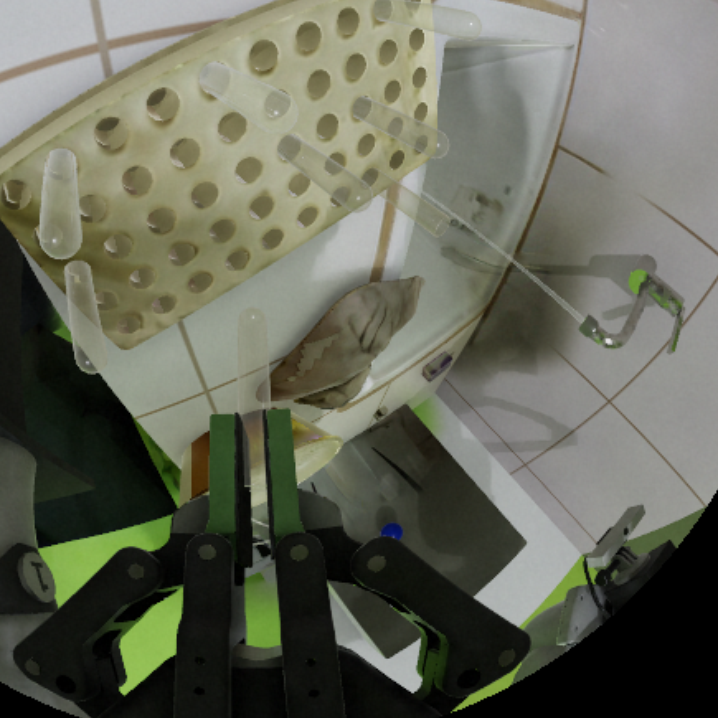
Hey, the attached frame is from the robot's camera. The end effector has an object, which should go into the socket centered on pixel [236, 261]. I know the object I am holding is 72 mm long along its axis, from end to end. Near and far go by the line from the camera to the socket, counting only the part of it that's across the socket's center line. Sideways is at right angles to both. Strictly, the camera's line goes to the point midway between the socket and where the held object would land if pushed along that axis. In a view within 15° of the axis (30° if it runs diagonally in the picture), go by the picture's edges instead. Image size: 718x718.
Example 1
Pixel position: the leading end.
(252, 309)
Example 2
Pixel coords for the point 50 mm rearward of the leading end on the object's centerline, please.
(254, 425)
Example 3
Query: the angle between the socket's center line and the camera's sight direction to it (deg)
46°
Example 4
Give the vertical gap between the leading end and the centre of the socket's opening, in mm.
35.6 mm
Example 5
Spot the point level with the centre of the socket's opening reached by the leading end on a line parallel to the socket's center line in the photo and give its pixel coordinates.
(219, 258)
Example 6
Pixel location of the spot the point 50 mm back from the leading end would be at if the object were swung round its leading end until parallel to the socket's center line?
(318, 407)
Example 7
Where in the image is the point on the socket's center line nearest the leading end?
(270, 310)
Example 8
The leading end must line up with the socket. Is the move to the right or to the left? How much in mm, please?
Right, 6.3 mm
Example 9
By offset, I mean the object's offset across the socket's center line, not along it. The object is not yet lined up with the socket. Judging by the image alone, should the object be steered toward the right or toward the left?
Toward the right
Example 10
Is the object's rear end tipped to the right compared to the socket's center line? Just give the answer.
No
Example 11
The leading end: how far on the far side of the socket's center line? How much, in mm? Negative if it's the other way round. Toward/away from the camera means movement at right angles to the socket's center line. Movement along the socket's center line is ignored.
-7.9
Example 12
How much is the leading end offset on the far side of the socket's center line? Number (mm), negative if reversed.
-7.9
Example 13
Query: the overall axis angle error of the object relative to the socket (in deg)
25°
